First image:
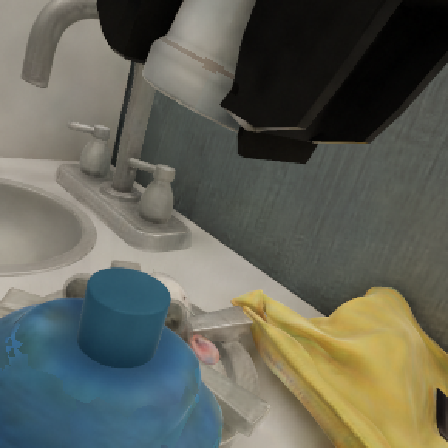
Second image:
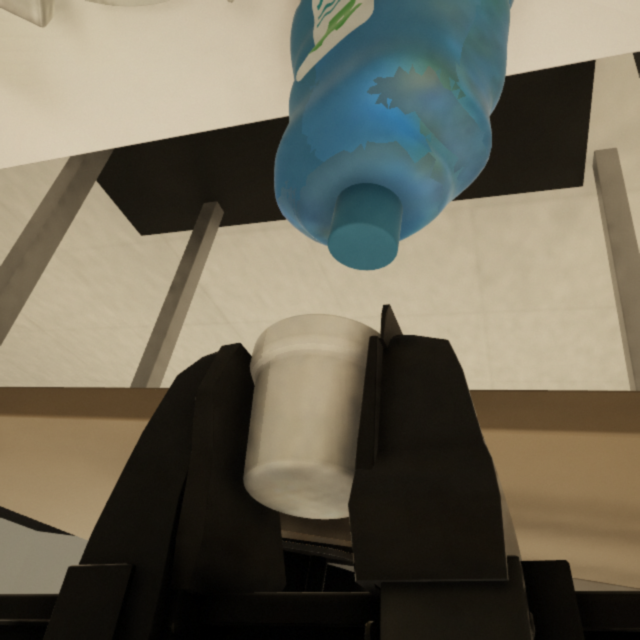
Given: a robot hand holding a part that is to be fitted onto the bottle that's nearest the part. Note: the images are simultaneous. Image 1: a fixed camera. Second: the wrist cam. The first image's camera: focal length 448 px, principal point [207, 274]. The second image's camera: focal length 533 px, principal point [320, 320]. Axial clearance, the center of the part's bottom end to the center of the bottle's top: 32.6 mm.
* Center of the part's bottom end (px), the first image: [213, 111]
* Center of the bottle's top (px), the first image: [130, 288]
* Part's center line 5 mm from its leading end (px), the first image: [226, 80]
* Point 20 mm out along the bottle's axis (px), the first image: [156, 184]
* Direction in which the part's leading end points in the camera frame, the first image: [-0.43, 0.81, 0.41]
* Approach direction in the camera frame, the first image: [-0.29, 0.85, 0.45]
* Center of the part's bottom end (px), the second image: [325, 360]
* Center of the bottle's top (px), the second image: [362, 249]
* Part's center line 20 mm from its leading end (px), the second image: [311, 468]
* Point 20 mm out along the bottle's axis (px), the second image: [349, 325]
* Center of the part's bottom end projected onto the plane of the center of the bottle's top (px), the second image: [350, 223]
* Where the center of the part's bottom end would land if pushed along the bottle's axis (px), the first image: [163, 280]

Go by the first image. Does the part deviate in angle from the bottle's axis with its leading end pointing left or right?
Left

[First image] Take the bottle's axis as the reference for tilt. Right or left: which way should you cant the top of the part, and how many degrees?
Left, 9 degrees

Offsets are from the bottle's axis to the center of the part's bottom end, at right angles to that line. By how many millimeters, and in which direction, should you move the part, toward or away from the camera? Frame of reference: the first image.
5.8 mm toward the camera

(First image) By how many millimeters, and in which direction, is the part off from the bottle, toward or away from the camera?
5.8 mm away from the camera
